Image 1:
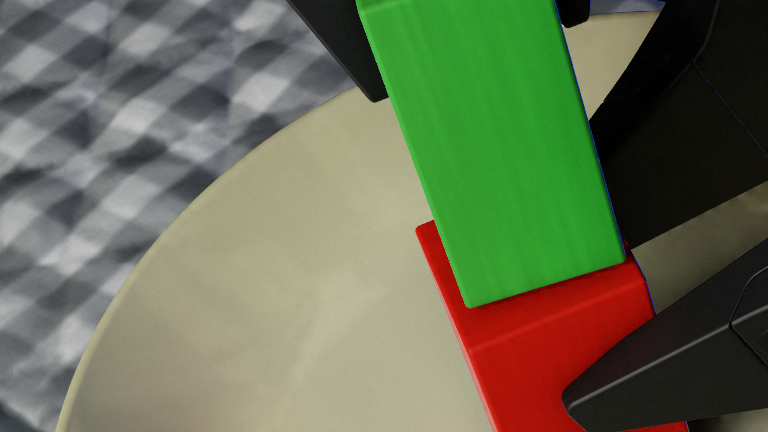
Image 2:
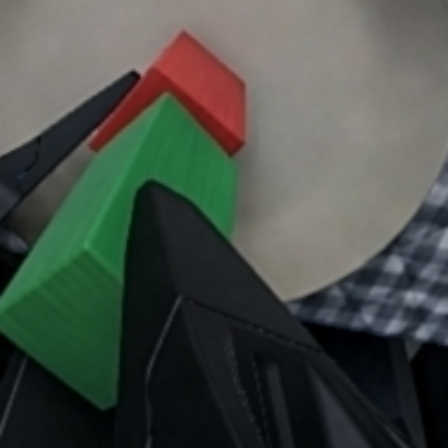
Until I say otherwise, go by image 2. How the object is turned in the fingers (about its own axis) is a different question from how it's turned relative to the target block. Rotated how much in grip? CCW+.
-6°
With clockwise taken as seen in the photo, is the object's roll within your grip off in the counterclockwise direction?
No
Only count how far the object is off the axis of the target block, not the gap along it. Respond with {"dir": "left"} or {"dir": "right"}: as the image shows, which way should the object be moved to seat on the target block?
{"dir": "left"}
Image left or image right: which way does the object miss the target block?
Image right
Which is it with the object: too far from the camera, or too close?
Too far from the camera, 3.1 mm.
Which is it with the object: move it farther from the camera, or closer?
Move it closer to the camera, 3.1 mm.
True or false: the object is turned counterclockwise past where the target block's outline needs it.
False
